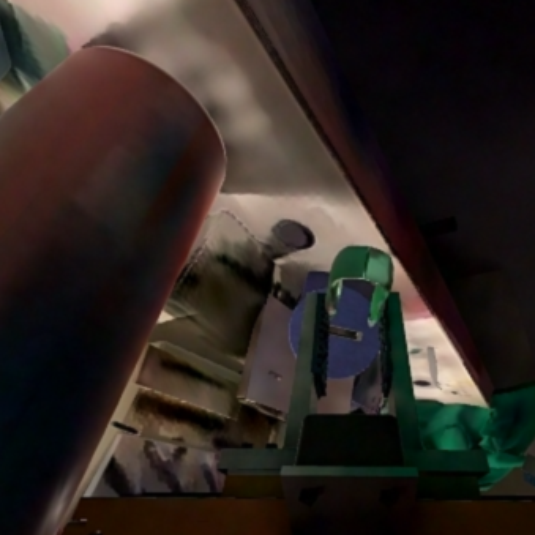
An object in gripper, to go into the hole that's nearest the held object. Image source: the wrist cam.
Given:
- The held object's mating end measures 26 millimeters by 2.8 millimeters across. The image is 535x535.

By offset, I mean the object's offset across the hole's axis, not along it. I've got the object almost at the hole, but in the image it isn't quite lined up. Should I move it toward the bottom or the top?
bottom
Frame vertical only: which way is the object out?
Toward the top
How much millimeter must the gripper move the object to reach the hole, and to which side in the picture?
6.1 mm to the left
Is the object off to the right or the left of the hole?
It's off to the right.
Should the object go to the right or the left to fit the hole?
It should go to the left.
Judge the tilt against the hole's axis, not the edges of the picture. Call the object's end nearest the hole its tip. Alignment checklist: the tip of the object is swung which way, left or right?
right
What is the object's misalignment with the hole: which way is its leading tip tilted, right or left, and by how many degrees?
Right, 6 degrees
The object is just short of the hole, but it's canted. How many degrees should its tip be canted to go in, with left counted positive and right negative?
+6°
